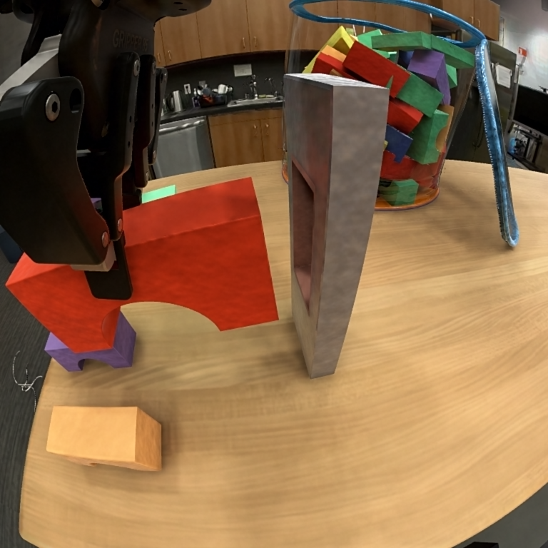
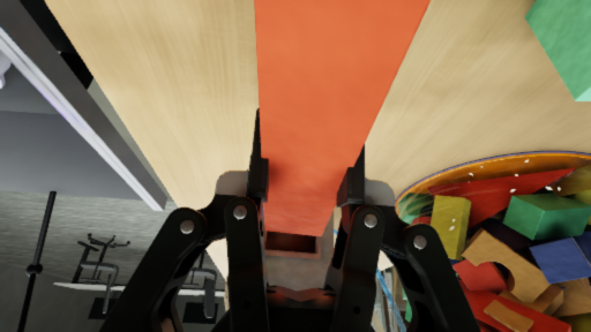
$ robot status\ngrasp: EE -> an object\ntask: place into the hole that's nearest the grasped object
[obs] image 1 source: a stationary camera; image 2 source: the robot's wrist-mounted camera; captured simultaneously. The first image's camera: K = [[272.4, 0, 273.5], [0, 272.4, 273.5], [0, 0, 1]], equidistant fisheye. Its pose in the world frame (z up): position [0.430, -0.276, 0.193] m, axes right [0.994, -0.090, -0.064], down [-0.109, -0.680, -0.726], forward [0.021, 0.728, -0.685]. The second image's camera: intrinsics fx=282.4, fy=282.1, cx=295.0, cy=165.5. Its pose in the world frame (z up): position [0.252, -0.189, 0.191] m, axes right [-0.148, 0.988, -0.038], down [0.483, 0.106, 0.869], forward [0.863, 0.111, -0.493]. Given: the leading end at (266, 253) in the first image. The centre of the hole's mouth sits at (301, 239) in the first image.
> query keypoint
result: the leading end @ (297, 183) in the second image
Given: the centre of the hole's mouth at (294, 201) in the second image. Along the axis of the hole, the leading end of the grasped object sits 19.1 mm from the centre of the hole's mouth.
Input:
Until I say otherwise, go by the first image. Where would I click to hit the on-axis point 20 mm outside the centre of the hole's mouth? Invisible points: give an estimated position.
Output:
(263, 245)
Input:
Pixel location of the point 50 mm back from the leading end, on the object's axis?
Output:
(176, 272)
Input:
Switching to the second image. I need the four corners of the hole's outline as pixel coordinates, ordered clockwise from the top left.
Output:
(274, 157), (320, 161), (317, 253), (263, 249)
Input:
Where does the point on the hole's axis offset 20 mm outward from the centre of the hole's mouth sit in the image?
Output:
(296, 190)
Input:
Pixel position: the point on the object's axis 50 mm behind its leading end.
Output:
(305, 139)
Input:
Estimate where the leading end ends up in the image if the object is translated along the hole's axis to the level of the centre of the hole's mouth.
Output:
(295, 194)
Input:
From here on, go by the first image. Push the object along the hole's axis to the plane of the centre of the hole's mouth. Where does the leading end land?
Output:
(301, 247)
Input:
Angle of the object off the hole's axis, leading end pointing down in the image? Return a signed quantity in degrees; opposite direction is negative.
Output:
-2
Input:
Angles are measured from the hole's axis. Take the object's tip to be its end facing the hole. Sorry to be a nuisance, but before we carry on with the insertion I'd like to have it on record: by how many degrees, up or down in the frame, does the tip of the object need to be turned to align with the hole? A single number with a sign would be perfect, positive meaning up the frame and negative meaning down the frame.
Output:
-2°
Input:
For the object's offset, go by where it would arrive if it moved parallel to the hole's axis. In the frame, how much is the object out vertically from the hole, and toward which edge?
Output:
4.2 mm, toward the bottom edge
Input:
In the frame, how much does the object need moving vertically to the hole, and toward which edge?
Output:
4.2 mm, toward the top edge
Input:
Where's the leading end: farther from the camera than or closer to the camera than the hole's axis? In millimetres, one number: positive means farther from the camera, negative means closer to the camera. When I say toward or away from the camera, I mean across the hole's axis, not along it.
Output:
4.4
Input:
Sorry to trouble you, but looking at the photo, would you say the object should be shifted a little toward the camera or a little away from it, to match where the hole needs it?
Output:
toward
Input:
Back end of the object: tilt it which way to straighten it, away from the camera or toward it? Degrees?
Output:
Toward the camera, 2°
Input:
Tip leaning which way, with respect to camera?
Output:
Toward the camera.
